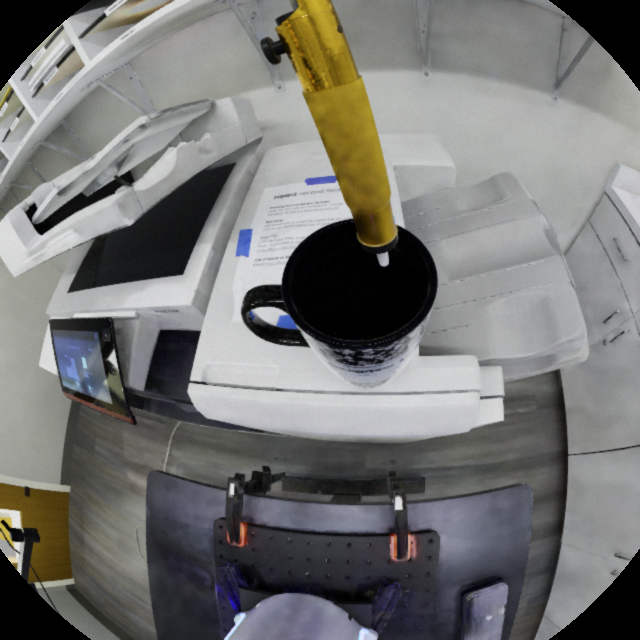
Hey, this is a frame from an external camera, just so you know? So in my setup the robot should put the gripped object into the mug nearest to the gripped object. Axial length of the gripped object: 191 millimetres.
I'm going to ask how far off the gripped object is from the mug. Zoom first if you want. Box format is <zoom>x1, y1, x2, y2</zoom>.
<zoom>260, 120, 560, 420</zoom>
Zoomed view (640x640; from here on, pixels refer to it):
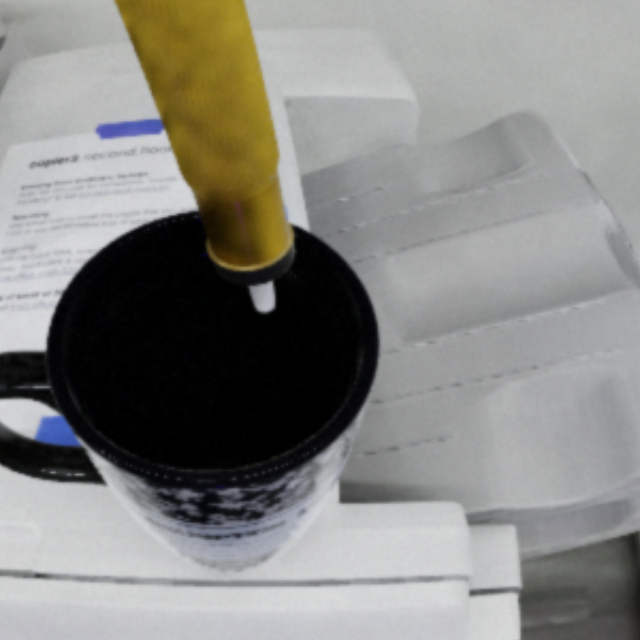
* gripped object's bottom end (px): (265, 304)
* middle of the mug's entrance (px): (209, 323)
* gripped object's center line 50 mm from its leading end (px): (224, 143)
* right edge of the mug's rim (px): (365, 316)
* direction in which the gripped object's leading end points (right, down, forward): [0.33, 0.46, 0.82]
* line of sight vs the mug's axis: 36°
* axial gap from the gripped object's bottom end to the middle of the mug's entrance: 1.6 mm
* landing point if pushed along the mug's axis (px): (265, 308)
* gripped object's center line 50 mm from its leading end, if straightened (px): (261, 145)
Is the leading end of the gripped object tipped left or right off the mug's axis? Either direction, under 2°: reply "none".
right
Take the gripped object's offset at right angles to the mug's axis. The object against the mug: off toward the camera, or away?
away
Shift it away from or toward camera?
Toward
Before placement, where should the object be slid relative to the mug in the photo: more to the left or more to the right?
It should be slid more to the left.
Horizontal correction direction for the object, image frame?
left
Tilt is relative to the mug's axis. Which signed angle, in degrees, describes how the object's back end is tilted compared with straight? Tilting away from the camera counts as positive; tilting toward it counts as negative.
+2°
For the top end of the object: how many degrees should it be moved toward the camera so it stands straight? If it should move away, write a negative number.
+2°
